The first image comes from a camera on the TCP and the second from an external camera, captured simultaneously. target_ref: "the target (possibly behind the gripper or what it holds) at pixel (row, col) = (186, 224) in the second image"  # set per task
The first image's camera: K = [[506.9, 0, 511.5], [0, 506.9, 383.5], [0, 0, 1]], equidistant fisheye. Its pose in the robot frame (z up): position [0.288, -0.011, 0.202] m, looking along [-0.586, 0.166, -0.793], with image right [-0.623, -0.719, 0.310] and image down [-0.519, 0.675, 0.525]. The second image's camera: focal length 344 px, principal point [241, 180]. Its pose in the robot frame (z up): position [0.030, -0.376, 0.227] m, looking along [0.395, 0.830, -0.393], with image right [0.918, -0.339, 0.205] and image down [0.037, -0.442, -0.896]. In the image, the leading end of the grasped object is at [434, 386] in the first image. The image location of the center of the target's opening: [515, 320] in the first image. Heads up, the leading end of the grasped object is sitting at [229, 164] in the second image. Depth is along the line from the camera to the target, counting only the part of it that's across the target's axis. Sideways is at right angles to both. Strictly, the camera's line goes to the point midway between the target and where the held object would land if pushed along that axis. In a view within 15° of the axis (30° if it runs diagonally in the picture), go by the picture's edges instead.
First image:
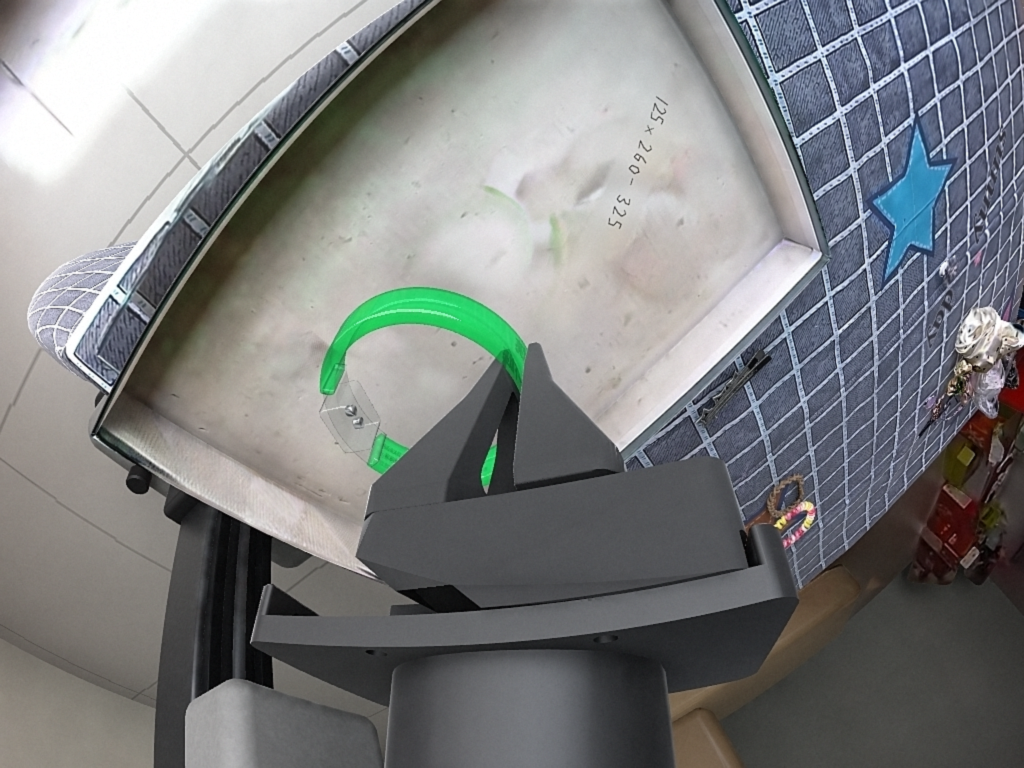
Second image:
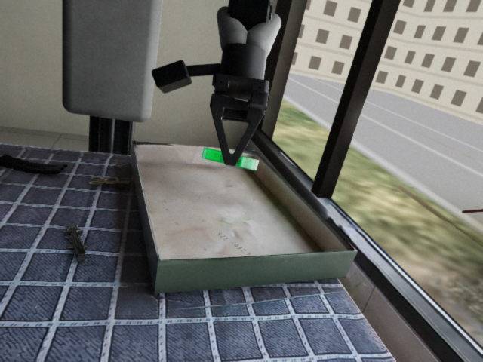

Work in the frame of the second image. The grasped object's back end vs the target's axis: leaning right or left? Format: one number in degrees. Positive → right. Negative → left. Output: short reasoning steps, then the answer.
Leading end at [229, 164]
10 mm back along its center line: [230, 157]
If it were straight, that would be at [230, 157]
The difference has a component of 0.2 px right
At about 0.72 px/mm, that's 0.2 / 0.72 = 0.3 mm
Its back end leans asin(0.3 / 10) = 2° that way, so its leading end points left
Final answer: 2
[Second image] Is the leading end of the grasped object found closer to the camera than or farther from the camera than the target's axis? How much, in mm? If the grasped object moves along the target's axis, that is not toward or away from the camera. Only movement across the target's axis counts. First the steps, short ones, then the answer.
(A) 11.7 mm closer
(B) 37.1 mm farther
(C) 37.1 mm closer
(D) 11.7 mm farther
The second image: leading end at [229, 164], target at [224, 186]
The first image: leading end at [434, 386], target at [515, 320]
Let g be the gap along the axis, d the offset away from the second image's camera, and s the offset to the right in the second image
s ≈ 0.2 mm
In the second image it looks 31.4 mm out along the axis: 0.91 g + 0.42 d = 31.4
In the first image it looks -35.9 mm across the axis (right is positive): -0.97 d + 0.25 s = -35.9
Solving: g = 17.4 mm, d = 37.1 mm
Final answer: B
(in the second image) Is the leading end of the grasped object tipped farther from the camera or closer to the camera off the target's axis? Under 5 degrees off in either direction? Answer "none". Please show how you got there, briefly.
If it were straight, the grasped object would be seen about 69° from end-on
It's seen about 89° from end-on
Its back end leans 89 - 69 = 20° farther from the camera, so its leading end points closer to the camera
Final answer: Closer
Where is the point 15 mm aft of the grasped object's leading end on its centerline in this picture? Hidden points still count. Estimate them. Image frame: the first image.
[427, 415]
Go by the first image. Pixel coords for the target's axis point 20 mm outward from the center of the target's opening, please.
[533, 345]
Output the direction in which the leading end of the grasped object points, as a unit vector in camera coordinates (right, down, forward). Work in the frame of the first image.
[0.03, -0.62, 0.78]
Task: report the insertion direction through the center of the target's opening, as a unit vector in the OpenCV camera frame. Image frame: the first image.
[-0.31, -0.52, 0.79]
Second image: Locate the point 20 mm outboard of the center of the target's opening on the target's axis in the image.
[227, 172]
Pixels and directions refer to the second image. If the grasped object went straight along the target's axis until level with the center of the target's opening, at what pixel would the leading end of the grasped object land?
[226, 175]
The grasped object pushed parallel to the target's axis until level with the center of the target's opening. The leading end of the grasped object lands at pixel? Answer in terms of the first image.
[425, 361]
